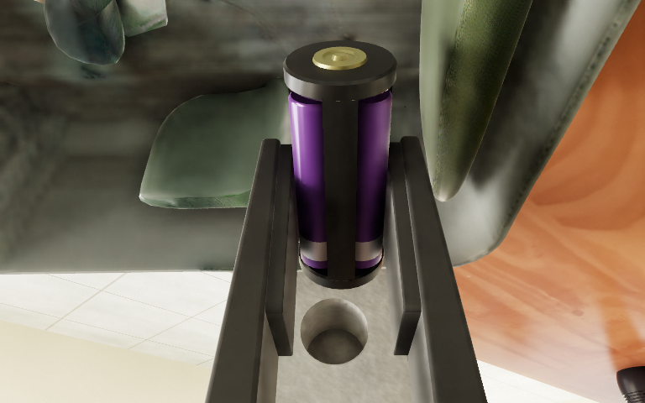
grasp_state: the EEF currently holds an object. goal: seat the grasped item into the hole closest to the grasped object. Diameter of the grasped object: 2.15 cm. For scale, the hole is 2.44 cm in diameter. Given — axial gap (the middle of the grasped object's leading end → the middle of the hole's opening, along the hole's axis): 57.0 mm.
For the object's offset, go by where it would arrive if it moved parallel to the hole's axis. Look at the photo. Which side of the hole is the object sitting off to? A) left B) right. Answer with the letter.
B

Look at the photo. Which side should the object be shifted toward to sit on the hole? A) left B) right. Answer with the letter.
A

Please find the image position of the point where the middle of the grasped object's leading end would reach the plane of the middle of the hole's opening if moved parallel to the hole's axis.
(342, 335)

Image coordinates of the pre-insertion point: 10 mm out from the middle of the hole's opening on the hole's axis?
(333, 319)

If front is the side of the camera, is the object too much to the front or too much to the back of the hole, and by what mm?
Too much to the front, 2.0 mm.

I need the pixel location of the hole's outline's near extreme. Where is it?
(335, 364)

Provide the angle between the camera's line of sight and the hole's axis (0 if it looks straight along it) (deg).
20

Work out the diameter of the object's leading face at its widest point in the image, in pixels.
84

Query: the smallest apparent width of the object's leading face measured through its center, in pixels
59

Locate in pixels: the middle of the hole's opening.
(334, 330)

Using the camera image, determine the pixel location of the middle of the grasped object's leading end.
(341, 259)

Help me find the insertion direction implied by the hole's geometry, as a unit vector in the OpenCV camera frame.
[0.04, 0.58, 0.82]

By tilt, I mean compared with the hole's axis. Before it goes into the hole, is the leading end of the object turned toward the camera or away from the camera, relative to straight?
toward

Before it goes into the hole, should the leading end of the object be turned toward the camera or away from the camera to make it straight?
away

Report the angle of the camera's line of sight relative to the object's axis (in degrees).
45

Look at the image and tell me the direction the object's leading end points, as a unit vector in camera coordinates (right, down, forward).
[0.03, 0.79, 0.61]

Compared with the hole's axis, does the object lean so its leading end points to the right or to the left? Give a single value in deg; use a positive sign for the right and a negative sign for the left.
-1

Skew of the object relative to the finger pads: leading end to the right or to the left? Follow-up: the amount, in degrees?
0°
